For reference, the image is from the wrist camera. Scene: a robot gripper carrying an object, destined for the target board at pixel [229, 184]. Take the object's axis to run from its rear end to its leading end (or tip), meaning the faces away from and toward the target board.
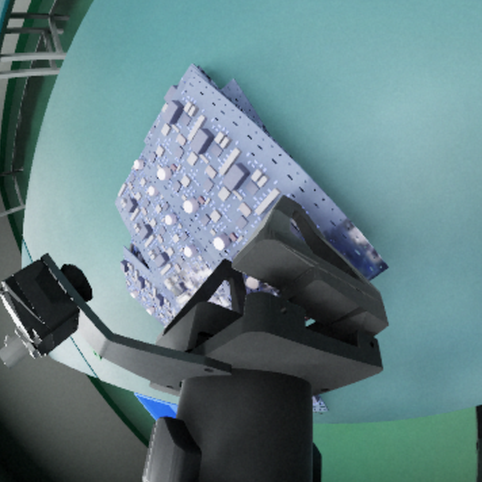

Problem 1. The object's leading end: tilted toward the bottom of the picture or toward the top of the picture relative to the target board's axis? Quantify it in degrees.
2° down

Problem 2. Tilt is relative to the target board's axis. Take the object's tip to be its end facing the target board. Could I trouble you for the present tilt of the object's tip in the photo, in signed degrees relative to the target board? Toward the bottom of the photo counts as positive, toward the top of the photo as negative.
+2°

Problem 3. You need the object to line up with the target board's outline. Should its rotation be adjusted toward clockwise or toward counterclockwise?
It should be adjusted toward clockwise.

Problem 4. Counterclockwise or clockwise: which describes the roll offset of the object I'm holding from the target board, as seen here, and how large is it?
Counterclockwise, 2°.

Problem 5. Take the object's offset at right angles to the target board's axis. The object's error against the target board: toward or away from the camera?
Toward

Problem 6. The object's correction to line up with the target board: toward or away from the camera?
Away

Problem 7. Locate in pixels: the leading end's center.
[239, 205]

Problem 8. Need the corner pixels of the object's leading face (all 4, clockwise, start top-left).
[194, 71], [388, 266], [281, 335], [144, 170]

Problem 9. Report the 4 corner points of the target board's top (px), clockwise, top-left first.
[190, 64], [364, 238], [268, 305], [143, 154]

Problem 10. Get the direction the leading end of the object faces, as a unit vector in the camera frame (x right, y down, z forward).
[0.54, -0.30, 0.79]

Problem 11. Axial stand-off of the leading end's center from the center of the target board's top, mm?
17.3 mm

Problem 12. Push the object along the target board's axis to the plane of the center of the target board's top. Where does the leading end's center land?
[251, 200]
